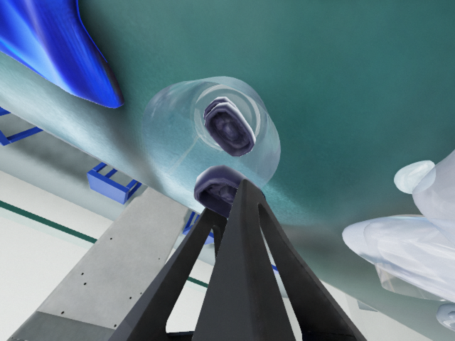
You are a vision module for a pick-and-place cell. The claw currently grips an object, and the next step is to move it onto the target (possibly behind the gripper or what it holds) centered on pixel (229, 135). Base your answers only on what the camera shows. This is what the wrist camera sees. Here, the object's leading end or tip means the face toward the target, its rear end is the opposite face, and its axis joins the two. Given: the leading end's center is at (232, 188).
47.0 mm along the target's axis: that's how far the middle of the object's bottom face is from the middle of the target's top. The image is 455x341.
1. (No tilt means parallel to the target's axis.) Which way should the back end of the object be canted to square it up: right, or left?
It should be canted left.
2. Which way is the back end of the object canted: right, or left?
It's canted right.
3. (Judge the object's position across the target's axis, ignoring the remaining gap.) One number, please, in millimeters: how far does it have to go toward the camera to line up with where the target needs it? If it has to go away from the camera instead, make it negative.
+10 mm
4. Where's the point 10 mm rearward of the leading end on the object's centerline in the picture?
(231, 200)
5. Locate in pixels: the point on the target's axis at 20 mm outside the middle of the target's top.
(223, 148)
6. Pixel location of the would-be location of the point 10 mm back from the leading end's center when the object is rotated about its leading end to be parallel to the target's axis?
(228, 200)
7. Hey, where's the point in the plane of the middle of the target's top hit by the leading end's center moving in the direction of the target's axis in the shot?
(242, 150)
